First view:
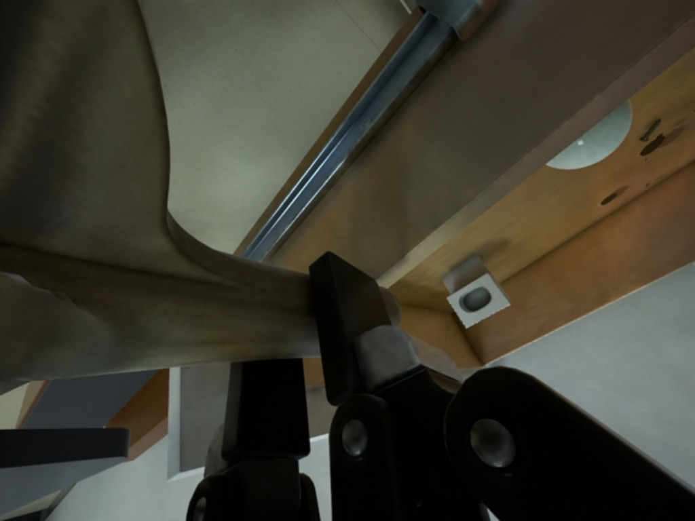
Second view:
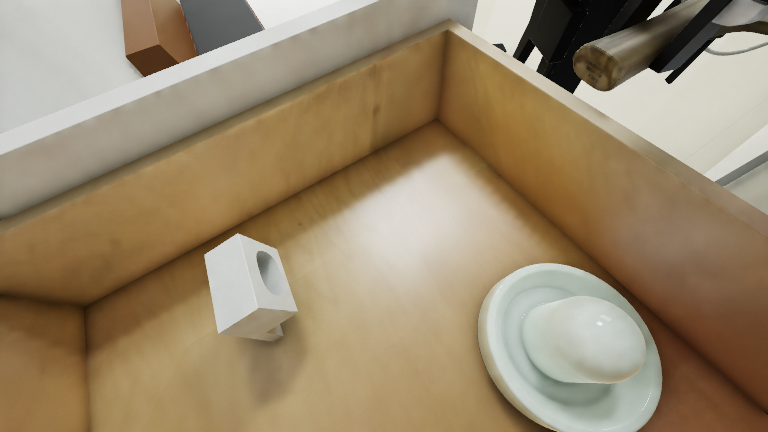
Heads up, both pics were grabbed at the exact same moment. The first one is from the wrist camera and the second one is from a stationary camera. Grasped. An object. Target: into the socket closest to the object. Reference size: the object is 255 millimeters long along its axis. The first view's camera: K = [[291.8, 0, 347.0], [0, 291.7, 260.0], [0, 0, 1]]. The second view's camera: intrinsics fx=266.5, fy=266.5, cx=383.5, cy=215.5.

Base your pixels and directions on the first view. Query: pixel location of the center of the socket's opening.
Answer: (474, 299)
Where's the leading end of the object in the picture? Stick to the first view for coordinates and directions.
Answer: (365, 322)
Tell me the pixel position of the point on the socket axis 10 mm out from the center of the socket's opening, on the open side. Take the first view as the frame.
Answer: (472, 300)
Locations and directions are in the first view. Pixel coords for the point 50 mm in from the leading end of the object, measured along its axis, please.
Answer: (267, 314)
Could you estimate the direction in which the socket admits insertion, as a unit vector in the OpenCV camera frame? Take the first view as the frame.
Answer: [0.56, 0.08, 0.83]
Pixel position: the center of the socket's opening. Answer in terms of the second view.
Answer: (270, 272)
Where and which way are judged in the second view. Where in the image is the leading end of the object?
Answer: (592, 69)
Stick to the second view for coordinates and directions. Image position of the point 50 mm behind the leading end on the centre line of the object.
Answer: (666, 34)
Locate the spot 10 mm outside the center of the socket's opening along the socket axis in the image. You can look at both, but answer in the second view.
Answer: (283, 264)
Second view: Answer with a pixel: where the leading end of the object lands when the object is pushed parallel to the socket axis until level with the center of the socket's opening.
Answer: (269, 275)
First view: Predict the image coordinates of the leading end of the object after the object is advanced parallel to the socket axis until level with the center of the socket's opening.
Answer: (477, 300)
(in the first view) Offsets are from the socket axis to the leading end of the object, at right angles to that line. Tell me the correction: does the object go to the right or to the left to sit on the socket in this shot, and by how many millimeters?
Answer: To the left, 3.0 millimeters
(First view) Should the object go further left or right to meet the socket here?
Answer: left
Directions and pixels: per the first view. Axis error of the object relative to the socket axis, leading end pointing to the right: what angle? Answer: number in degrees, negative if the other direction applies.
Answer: -1
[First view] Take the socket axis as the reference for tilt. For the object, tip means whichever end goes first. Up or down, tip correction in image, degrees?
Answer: Up 8°
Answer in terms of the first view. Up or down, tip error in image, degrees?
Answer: Down 8°
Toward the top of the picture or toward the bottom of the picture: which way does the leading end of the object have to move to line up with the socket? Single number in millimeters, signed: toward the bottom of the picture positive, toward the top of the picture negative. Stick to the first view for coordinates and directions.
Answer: -0.5
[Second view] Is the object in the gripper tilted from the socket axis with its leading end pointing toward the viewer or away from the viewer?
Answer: toward
